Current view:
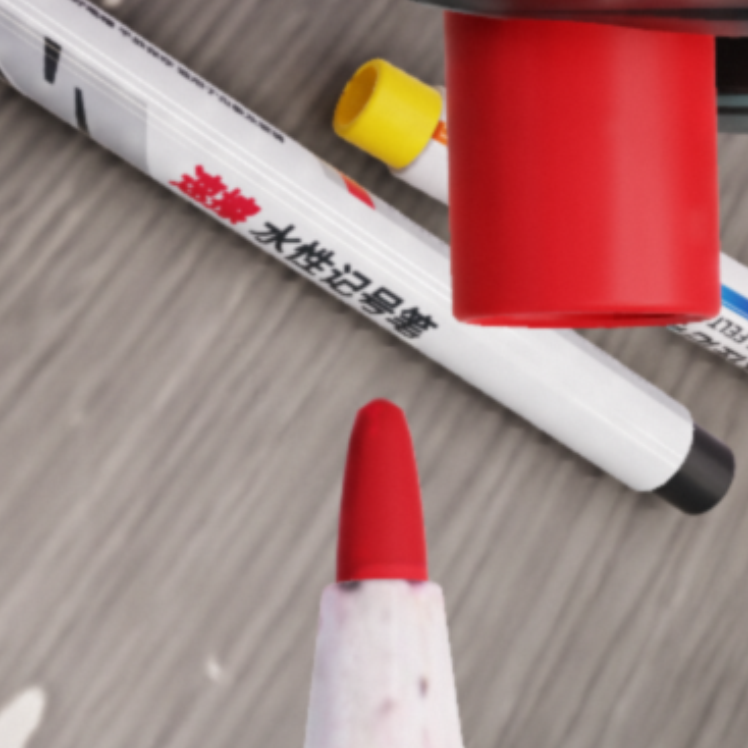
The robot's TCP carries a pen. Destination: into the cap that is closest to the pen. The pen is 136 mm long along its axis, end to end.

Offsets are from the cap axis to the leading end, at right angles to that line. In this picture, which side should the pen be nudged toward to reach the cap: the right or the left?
It should be nudged toward the right.

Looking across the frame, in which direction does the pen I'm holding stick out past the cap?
To the left.

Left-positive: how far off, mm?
8 mm

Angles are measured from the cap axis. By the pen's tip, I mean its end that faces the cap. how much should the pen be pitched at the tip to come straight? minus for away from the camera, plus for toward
+12°

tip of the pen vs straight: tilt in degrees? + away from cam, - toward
+12°

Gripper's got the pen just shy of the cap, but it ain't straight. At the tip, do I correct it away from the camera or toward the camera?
Toward
